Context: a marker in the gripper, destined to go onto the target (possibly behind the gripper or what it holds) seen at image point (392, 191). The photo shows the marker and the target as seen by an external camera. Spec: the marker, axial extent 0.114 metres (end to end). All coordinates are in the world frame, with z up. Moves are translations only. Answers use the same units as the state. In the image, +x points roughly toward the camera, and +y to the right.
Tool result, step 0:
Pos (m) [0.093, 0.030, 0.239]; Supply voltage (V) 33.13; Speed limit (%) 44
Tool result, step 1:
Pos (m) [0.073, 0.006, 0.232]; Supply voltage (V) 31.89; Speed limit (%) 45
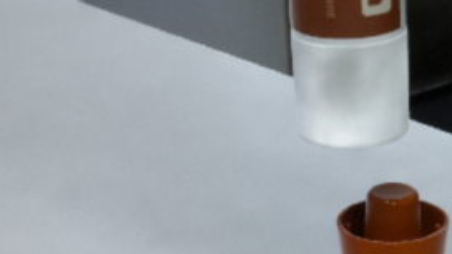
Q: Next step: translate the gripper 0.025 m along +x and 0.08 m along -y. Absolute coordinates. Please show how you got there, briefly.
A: Now at [0.073, 0.006, 0.232]
Move by [0.025, -0.080, 0.000]
x: 0.073 + 0.025 = 0.098
y: 0.006 - 0.080 = -0.074
z: 0.232 + 0.000 = 0.232
So: [0.098, -0.074, 0.232]
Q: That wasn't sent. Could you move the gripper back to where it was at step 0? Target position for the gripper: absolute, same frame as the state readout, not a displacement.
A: [0.093, 0.030, 0.239]
